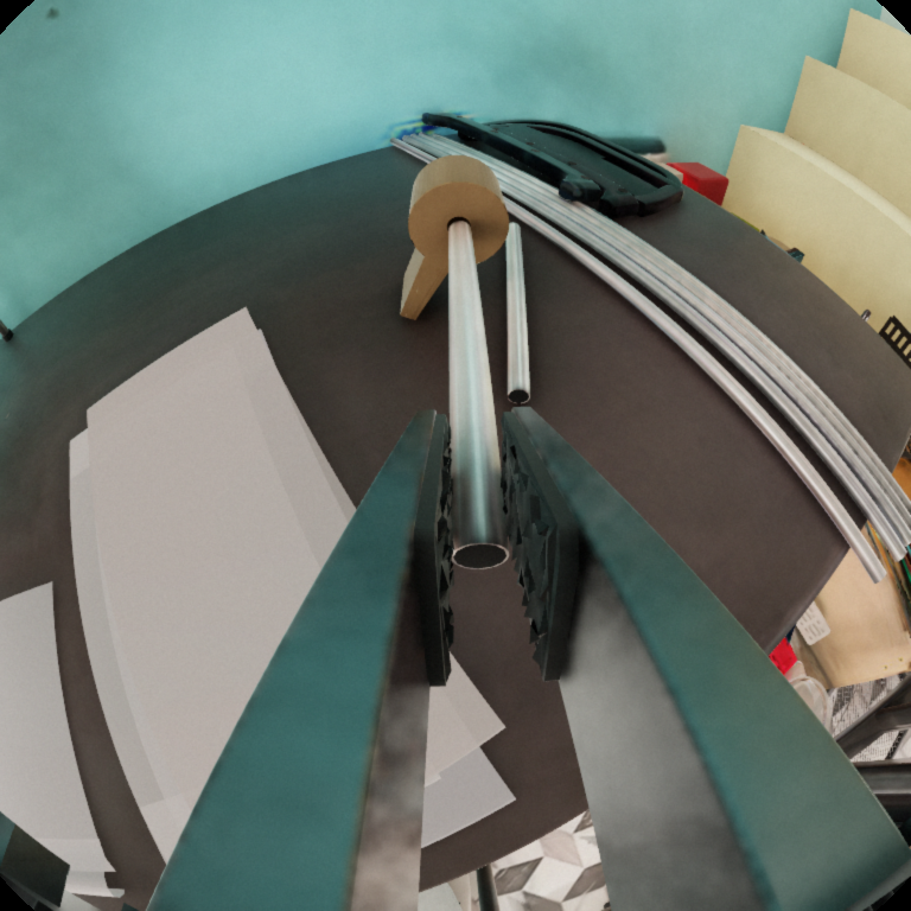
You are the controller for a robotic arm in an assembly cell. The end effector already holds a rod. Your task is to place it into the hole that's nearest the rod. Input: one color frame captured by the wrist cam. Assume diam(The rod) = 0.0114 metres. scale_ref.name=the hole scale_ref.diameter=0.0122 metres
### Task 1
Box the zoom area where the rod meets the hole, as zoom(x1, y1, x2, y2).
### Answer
zoom(410, 170, 530, 290)
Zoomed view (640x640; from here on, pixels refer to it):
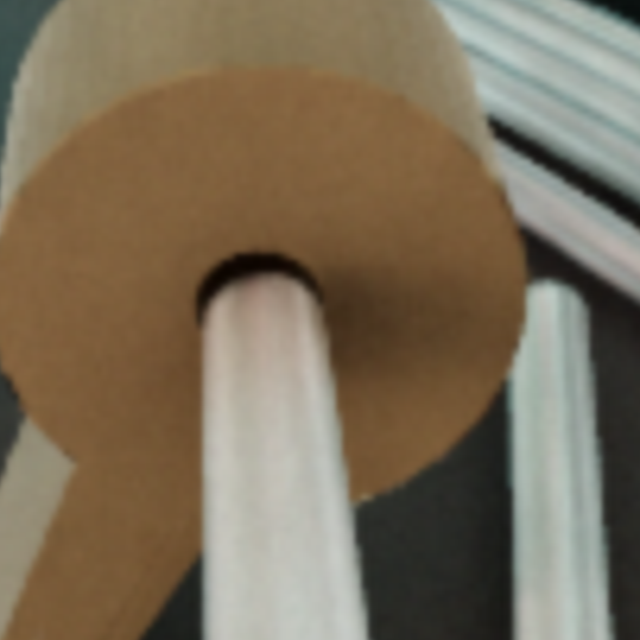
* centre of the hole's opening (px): (258, 305)
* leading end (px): (264, 327)
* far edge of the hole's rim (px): (263, 359)
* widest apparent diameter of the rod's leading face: 122 px
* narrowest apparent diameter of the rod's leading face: 109 px
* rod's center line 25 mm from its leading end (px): (270, 422)
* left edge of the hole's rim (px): (194, 310)
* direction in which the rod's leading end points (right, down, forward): [-0.02, -0.76, 0.65]
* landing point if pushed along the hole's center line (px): (262, 307)

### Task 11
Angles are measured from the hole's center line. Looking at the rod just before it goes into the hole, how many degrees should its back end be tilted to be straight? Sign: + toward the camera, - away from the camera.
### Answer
-8.8°

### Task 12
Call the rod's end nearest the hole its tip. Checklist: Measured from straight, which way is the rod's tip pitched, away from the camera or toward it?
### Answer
The tip is pitched 8.8° away from the camera.
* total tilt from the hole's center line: 8.8 degrees
